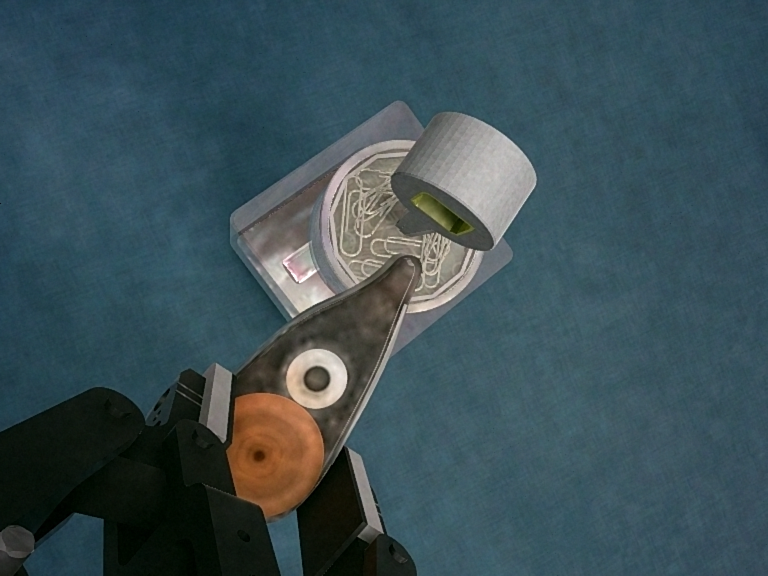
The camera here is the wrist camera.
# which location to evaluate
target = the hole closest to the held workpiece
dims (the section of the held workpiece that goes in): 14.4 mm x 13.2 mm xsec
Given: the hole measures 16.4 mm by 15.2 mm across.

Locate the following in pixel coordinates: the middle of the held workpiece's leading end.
x=413, y=256

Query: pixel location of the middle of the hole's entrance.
x=441, y=214

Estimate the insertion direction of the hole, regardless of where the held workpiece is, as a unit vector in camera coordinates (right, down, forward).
[0.56, -0.81, 0.17]

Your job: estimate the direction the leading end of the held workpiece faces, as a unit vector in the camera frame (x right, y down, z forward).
[0.62, -0.78, 0.03]

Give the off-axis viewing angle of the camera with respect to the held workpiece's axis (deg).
84

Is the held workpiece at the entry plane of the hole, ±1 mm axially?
No

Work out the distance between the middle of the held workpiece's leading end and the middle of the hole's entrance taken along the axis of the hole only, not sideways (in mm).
14.1

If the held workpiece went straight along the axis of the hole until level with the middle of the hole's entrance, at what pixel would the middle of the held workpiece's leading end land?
x=440, y=217

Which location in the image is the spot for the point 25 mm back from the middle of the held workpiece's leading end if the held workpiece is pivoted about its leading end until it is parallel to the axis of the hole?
x=364, y=328

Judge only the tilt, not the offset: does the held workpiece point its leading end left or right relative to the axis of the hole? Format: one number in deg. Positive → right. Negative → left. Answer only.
4

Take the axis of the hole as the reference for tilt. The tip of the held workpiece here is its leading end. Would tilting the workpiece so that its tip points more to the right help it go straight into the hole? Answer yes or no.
no

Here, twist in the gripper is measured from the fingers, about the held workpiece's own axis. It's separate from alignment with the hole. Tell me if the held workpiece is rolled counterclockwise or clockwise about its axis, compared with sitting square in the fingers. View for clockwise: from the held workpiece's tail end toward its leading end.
Counterclockwise

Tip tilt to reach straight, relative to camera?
8° away from the camera.

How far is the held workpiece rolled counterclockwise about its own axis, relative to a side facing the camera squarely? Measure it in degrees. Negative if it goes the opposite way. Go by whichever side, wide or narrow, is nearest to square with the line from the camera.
-13

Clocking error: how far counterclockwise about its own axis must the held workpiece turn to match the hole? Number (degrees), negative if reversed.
3

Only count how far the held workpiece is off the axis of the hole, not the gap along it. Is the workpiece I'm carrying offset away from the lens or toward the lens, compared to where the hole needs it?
It's offset away from the lens.

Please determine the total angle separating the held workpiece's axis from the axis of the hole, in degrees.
9
